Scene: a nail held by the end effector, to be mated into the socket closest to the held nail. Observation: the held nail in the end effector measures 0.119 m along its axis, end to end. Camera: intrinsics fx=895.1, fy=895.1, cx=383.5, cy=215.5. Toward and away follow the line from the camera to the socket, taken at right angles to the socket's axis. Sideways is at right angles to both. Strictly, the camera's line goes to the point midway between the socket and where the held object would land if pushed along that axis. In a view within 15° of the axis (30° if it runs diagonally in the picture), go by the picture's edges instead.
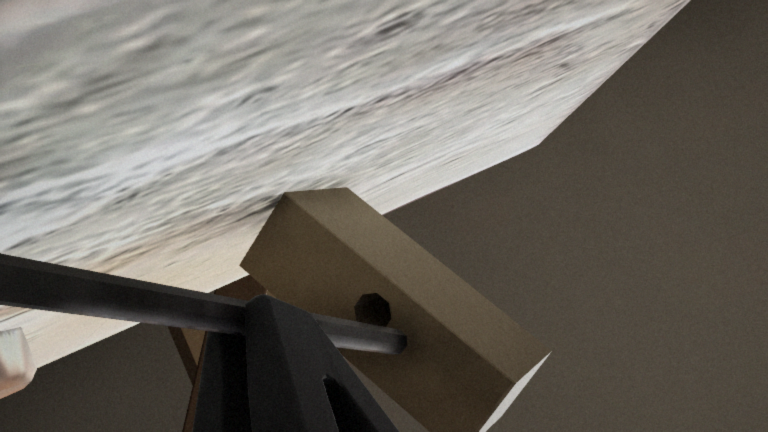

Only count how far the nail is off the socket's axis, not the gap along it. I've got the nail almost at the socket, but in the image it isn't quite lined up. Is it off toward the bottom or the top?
bottom
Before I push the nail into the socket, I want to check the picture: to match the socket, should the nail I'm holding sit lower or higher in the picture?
higher
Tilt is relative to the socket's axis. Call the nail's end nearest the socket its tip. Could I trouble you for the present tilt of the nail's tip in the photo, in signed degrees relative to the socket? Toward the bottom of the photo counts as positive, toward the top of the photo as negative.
+13.8°
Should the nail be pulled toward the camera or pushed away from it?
pushed
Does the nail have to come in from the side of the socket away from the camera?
No
